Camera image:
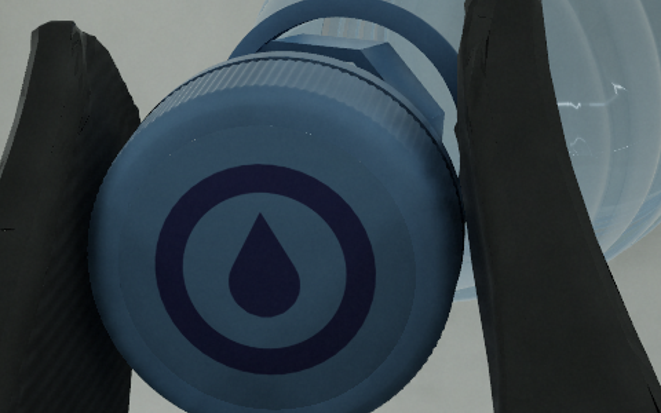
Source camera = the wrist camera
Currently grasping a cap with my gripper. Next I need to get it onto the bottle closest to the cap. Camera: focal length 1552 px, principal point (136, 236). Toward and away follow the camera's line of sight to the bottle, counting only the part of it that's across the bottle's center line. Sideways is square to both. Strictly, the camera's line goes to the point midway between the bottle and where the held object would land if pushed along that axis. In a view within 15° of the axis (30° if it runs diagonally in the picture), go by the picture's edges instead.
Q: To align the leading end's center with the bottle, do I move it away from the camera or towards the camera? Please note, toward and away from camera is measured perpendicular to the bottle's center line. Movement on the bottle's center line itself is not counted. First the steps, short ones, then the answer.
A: Leading end at (286, 223), bottle at (305, 155)
Gap along the axis ≈ 25.8 mm
Pushed straight on, it lands at (374, 177)
Its miss has a component of 53.2 px towards the camera
Scale that way ≈ 9.0 px/mm
Offset = 53.2 / 9.0 = 5.9 mm
So: Away
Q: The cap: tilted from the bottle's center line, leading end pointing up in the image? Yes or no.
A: Yes
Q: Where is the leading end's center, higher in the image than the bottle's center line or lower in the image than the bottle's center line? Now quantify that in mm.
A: 5.2 mm lower
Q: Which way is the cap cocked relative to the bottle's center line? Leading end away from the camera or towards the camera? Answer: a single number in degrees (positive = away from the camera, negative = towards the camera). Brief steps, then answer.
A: Leading end at (286, 223)
10 mm back along its center line: (269, 258)
If it were straight, that would be at (244, 245)
The difference has a component of 15.8 px towards the camera
At about 10.89 px/mm, that's 15.8 / 10.89 = 1.5 mm
Its back end leans asin(1.5 / 10) = 9° that way, so its leading end points away from the camera
So: 9
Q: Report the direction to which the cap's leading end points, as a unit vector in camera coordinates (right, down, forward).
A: [0.23, -0.30, 0.92]
